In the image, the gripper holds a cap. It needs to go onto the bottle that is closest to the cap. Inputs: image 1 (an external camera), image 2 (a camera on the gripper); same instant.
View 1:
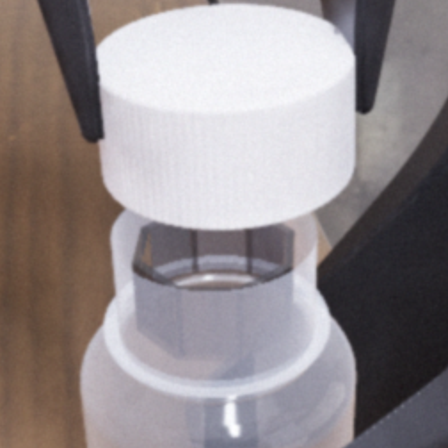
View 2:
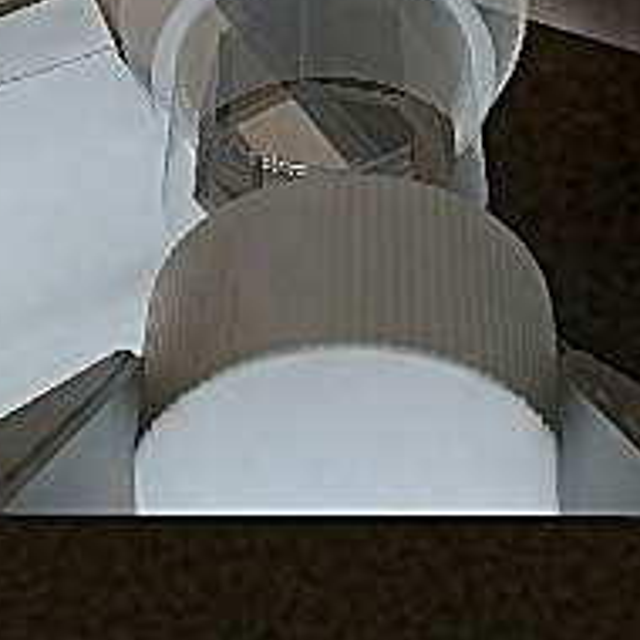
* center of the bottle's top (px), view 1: (214, 245)
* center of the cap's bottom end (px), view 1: (229, 163)
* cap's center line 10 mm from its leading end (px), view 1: (225, 102)
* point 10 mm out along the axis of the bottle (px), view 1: (212, 189)
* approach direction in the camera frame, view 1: [0.00, 0.86, 0.51]
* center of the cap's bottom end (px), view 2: (350, 323)
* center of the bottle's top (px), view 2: (324, 181)
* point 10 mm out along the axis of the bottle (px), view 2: (324, 262)
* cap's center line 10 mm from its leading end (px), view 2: (349, 419)
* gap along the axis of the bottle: 0.0152 m
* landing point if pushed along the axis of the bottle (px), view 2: (347, 195)
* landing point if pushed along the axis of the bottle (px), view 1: (231, 250)

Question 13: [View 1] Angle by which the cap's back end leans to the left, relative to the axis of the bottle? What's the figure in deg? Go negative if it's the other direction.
1

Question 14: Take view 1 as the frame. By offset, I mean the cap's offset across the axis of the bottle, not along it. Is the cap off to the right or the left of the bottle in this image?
The right

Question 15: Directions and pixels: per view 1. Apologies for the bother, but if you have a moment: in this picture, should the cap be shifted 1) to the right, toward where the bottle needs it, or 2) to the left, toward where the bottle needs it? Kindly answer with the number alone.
2

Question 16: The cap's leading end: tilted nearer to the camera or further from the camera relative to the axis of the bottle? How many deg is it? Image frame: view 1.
0°

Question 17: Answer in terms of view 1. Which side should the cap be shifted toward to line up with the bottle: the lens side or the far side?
the far side

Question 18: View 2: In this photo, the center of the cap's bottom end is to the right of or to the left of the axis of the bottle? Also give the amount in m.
right, 0.0024 m
